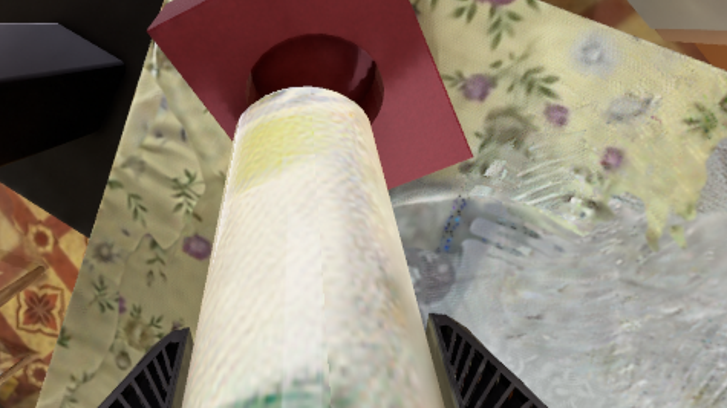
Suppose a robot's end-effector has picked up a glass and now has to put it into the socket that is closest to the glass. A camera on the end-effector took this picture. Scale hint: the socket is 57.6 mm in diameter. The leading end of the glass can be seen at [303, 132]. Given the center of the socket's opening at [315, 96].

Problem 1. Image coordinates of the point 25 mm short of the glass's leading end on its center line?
[305, 183]
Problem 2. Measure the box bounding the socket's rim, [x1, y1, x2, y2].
[246, 34, 383, 149]
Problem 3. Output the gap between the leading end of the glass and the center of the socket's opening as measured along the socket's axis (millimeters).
9
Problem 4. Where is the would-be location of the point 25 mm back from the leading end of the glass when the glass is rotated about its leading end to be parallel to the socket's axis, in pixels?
[304, 175]
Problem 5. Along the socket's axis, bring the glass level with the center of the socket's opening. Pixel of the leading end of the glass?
[303, 119]
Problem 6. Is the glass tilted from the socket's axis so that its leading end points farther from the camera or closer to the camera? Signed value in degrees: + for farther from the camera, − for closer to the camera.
-10
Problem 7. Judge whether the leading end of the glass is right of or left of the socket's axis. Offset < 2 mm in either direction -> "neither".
left
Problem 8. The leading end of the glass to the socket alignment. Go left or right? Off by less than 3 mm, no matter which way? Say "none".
right
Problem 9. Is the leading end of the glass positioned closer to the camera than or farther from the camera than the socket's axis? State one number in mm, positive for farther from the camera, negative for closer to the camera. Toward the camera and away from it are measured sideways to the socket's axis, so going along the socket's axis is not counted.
12
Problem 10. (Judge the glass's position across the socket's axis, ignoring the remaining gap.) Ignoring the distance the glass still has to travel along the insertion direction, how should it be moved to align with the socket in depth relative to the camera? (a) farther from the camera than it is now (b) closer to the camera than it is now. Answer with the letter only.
b
